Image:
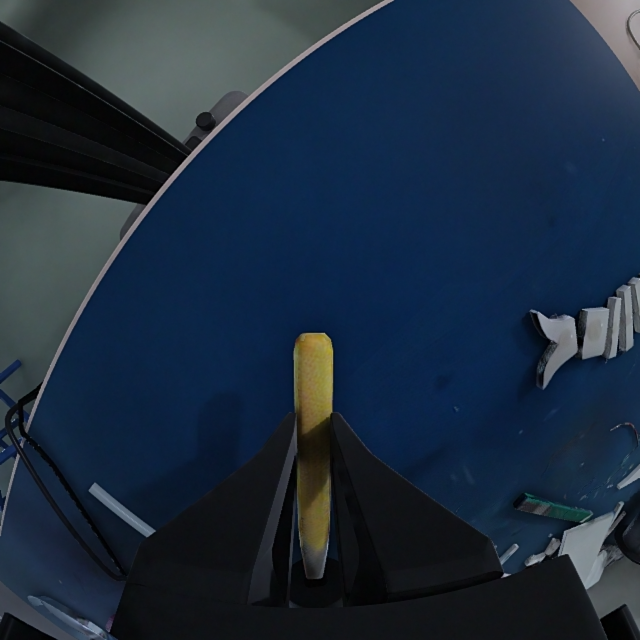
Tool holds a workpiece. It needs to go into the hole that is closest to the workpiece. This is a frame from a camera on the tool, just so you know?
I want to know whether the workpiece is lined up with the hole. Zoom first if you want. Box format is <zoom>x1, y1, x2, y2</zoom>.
<zoom>260, 500, 360, 600</zoom>
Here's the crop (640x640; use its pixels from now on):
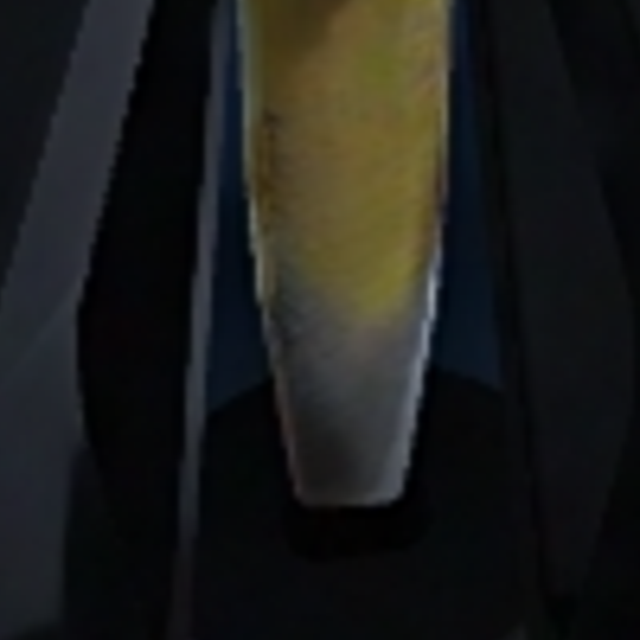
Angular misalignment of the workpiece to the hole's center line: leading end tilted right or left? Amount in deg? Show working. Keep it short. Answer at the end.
Leading end at x=349, y=486
30 mm back along its center line: x=345, y=228
If it were straight, that would be at x=288, y=265
The difference has a component of 65.8 px right
At about 15.11 px/mm, that's 65.8 / 15.11 = 4.4 mm
Its tail end leans asin(4.4 / 30) = 8° that way, so its leading end points left
Answer: 8 degrees left
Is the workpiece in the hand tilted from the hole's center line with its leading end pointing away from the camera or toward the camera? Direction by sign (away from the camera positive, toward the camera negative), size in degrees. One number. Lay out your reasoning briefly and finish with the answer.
Leading end at x=349, y=486
30 mm back along its center line: x=345, y=228
If it were straight, that would be at x=288, y=265
The difference has a component of 27.6 px away from the camera
At about 11.0 px/mm, that's 27.6 / 11.0 = 2.5 mm
Its tail end leans asin(2.5 / 30) = 5° that way, so its leading end points toward the camera
Answer: -5
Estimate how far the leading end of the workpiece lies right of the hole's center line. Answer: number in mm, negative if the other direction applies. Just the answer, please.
0.1
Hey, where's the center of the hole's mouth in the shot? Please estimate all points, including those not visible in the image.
x=355, y=517
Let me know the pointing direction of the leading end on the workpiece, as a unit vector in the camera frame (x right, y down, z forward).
[0.00, 0.99, 0.11]
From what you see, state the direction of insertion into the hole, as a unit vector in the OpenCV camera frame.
[0.12, 0.97, 0.22]
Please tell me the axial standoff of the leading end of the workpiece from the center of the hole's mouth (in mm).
5.8
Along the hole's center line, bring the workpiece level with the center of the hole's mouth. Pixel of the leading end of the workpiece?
x=359, y=522
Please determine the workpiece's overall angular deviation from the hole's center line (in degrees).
10
